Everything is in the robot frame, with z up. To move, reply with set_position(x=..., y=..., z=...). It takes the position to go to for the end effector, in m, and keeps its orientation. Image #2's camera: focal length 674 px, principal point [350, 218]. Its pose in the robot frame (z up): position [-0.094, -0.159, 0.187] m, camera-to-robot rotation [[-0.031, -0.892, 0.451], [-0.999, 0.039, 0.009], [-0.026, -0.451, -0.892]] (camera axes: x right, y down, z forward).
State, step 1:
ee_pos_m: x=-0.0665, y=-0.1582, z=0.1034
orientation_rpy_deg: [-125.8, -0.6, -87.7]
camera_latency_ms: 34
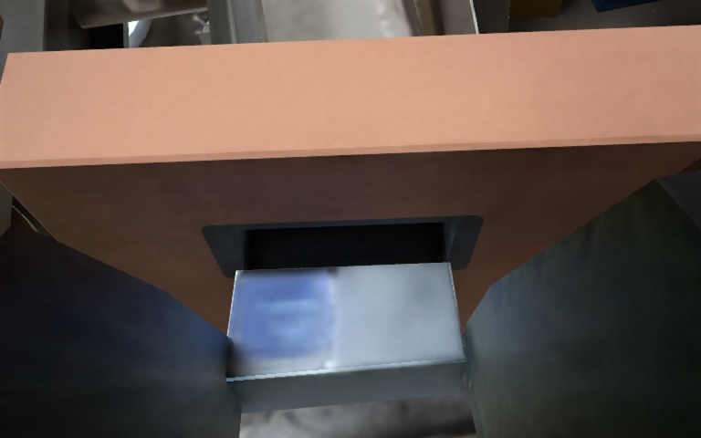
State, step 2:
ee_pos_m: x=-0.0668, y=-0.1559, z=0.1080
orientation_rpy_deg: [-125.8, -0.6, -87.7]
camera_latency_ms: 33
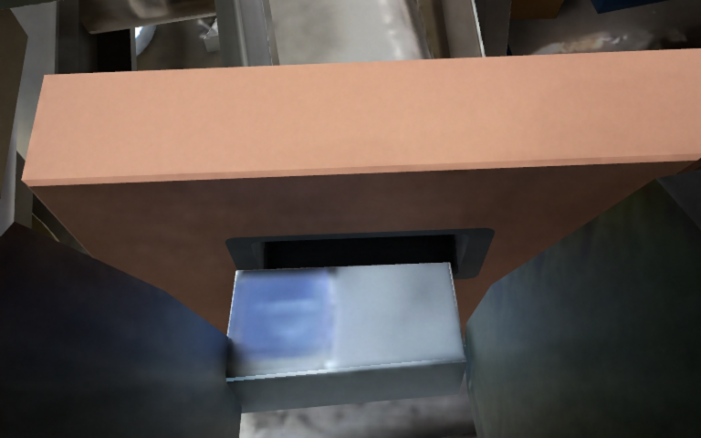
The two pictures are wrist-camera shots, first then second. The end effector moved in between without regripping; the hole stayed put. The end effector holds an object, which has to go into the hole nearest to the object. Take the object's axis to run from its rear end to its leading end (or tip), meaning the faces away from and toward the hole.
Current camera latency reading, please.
33 ms

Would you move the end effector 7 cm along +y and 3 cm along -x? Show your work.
Now at x=-0.0668, y=-0.1559, z=0.1080
Move by x=-0.0300, y=0.0700, z=0.0000
x: -0.0668 - 0.0300 = -0.0968
y: -0.1559 + 0.0700 = -0.0859
z: 0.1080 + 0.0000 = 0.1080
Answer: set_position(x=-0.0968, y=-0.0859, z=0.1080)

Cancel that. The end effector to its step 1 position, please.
set_position(x=-0.0665, y=-0.1582, z=0.1034)
